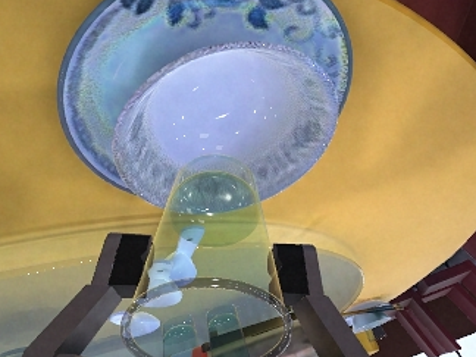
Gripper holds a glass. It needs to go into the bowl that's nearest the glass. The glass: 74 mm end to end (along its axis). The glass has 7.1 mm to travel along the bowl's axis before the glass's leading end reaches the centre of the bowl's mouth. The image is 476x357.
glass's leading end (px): (215, 185)
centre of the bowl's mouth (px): (234, 150)
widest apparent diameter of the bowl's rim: 222 px
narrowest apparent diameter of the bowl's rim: 154 px
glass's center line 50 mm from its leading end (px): (211, 269)
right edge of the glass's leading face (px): (253, 177)
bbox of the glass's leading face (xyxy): [177, 152, 254, 213]
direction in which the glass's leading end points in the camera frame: [-0.02, -0.49, 0.87]
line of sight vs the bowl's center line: 49 deg
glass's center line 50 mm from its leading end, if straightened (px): (242, 283)
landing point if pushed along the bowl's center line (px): (212, 174)

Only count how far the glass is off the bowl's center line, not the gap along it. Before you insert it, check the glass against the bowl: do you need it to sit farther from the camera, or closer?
Closer

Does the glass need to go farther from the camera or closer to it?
Closer to the camera, by 13.5 mm.

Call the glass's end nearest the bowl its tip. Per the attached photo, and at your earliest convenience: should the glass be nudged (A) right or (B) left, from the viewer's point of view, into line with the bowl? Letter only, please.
A

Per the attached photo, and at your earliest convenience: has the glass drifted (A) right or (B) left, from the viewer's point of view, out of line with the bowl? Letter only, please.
B

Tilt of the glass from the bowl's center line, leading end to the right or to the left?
right

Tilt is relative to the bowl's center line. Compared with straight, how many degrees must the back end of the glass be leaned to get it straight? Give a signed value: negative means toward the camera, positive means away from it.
+18°
